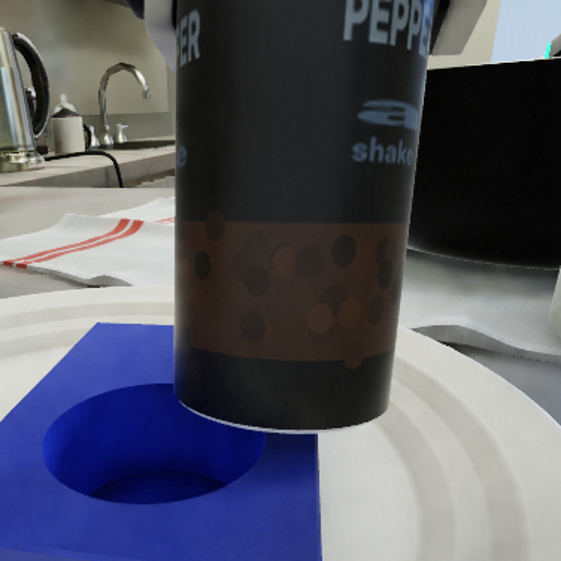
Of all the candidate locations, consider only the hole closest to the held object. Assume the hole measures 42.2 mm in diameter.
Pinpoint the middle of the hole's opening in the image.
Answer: (153, 432)
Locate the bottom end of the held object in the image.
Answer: (277, 395)
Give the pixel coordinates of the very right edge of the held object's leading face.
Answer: (383, 398)
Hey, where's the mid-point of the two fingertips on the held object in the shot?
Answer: (300, 47)
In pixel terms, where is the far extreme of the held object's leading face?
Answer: (266, 367)
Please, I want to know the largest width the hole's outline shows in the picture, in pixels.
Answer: 224
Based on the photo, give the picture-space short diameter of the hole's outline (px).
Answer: 120
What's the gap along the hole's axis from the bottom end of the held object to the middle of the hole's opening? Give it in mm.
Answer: 5.4 mm
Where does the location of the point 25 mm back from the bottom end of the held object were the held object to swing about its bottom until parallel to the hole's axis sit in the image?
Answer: (281, 267)
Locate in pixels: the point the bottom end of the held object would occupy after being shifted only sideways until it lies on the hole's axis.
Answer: (152, 408)
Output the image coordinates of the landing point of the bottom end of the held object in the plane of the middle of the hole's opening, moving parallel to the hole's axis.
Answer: (276, 420)
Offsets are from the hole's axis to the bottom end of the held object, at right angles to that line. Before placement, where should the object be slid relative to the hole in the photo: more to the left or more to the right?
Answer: It should be slid more to the left.
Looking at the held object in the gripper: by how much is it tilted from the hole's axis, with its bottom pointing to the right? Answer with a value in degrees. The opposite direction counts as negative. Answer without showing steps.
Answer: -2
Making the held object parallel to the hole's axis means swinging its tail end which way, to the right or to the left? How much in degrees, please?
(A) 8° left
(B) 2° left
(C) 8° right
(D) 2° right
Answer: B
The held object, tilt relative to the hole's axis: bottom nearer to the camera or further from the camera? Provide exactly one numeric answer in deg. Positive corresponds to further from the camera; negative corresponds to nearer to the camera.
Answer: -9
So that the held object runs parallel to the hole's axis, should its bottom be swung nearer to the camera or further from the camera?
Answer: further
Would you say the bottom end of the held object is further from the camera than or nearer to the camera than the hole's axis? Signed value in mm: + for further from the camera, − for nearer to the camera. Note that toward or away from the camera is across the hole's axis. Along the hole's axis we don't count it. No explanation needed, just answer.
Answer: +4.5
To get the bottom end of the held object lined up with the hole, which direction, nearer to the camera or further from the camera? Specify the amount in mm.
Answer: 4.5 mm nearer
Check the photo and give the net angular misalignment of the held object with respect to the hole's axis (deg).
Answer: 9
